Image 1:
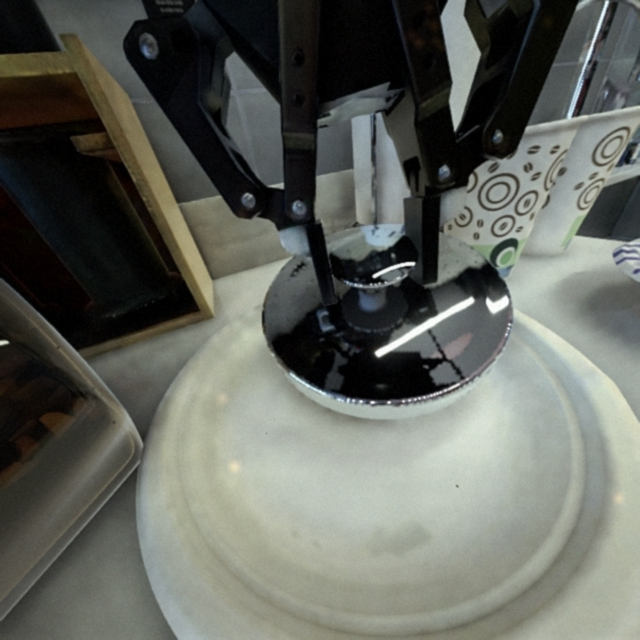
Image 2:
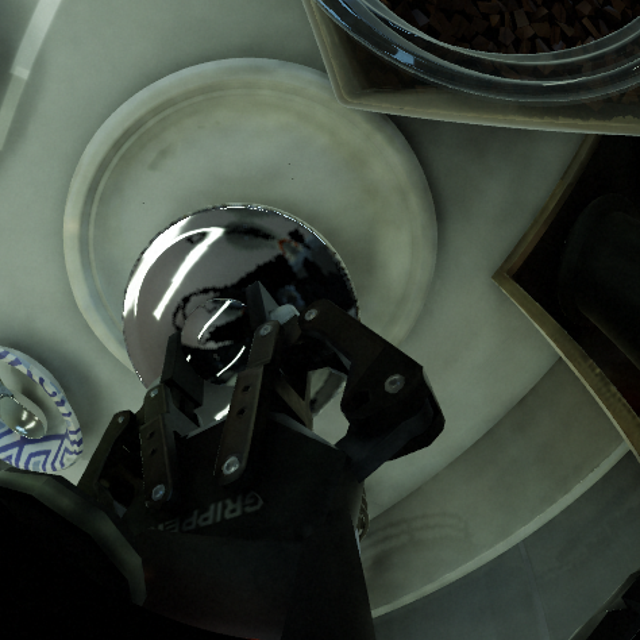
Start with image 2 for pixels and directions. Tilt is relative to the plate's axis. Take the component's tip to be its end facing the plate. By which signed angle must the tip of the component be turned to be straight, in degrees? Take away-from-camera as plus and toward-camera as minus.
-16°
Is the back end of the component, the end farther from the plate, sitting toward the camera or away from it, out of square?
Toward the camera
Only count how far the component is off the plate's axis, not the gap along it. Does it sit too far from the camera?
Yes.
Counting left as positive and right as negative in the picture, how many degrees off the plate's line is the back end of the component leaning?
9°
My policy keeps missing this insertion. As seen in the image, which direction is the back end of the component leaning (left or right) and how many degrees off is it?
Left, 9 degrees
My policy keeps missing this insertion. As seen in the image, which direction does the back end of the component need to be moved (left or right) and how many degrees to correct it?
Right, 9 degrees
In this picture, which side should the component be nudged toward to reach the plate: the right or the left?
It should be nudged toward the right.
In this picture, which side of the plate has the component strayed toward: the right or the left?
It has strayed toward the left.
